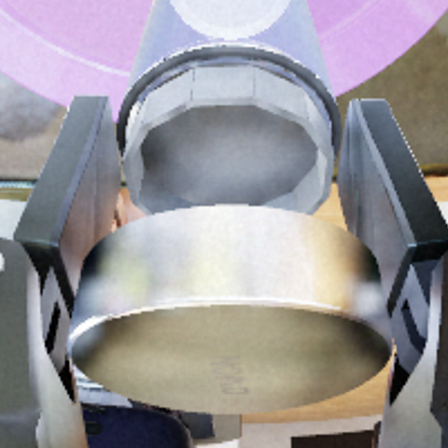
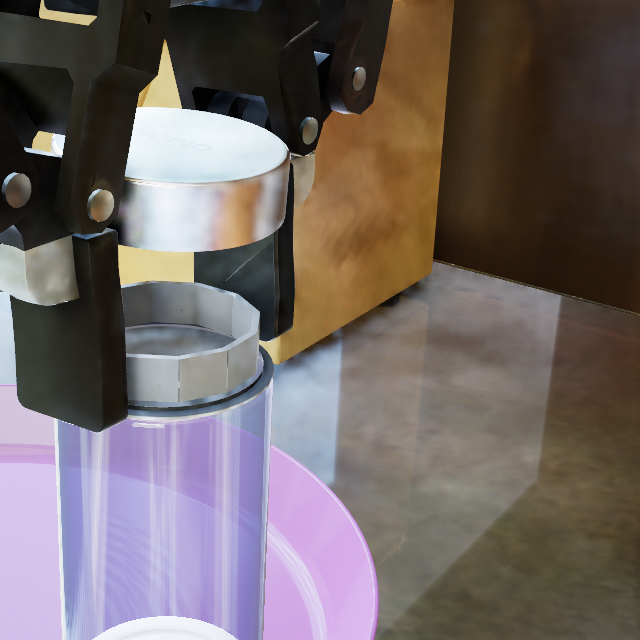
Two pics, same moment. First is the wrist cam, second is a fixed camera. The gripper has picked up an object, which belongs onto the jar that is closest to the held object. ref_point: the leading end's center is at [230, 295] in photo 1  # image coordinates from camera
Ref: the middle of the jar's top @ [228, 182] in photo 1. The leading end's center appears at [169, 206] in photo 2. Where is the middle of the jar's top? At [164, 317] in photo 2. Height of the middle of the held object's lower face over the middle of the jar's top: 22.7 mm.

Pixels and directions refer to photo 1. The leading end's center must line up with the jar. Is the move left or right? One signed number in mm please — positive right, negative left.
-0.4

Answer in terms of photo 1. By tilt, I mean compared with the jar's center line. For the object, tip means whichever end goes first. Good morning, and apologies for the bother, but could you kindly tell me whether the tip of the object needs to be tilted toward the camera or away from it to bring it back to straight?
Away

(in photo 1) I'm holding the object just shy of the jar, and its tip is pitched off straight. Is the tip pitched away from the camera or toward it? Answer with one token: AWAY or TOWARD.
TOWARD

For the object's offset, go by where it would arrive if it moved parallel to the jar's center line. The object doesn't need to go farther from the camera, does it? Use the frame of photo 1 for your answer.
No, it doesn't.
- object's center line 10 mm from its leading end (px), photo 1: [230, 357]
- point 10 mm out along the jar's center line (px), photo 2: [164, 269]
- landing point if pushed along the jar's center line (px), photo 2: [168, 317]
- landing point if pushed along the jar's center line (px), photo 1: [230, 185]
